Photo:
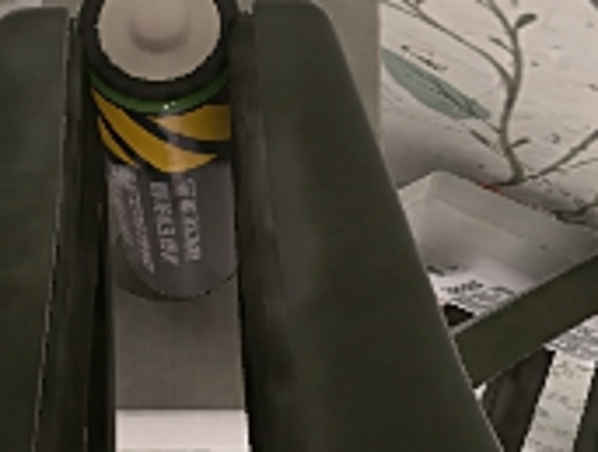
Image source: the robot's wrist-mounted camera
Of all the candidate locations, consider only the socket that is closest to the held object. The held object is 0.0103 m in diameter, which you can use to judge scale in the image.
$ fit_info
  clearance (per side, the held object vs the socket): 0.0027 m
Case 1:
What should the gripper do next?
Swing the held object's rear end 5.8 deg down in the image, pivoting on its leading end. Move the held object 3 mm up in the image. Then slide it straight in.
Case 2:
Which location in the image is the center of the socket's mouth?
[170, 214]
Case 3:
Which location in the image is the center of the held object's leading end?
[184, 241]
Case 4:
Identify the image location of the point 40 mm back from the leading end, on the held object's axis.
[161, 47]
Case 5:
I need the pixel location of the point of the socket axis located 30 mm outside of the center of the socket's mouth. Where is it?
[150, 118]
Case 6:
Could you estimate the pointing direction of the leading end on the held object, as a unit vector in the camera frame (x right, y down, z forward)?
[0.00, 0.39, 0.92]
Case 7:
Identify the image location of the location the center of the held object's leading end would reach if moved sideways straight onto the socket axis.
[170, 211]
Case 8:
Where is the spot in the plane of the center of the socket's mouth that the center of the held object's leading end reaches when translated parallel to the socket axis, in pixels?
[185, 244]
